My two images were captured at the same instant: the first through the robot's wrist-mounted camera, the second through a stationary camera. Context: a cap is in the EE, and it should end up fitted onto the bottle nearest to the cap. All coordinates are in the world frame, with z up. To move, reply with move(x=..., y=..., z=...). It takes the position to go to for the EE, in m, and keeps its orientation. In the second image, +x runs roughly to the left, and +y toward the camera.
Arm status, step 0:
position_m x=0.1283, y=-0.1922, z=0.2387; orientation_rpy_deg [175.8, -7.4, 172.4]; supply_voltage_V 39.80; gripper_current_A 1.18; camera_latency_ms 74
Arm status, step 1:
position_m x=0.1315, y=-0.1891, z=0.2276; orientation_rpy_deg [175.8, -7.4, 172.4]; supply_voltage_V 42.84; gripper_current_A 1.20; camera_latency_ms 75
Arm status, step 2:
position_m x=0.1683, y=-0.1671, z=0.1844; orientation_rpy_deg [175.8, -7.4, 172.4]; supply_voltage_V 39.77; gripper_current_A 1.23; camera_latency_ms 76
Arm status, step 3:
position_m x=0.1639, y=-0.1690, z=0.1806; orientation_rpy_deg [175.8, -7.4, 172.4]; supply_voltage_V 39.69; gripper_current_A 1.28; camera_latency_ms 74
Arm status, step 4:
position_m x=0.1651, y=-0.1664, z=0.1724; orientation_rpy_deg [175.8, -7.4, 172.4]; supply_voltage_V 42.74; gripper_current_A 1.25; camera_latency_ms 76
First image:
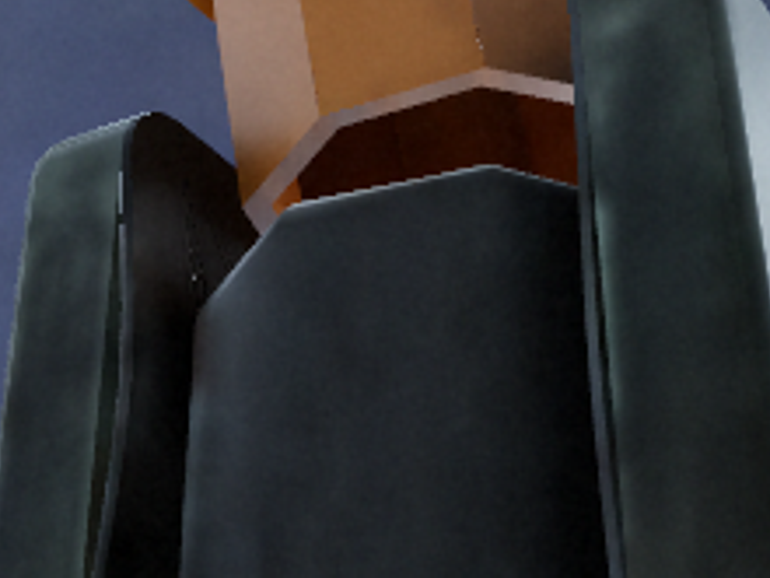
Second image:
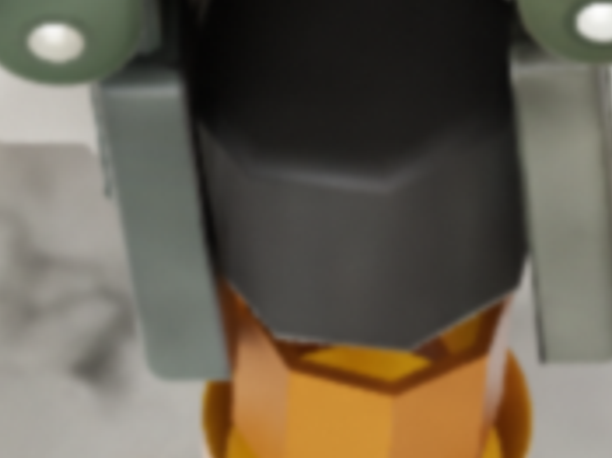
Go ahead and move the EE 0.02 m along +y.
move(x=0.1651, y=-0.1464, z=0.1724)
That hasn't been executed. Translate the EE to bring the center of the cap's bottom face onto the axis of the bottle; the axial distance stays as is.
move(x=0.1648, y=-0.1660, z=0.1724)
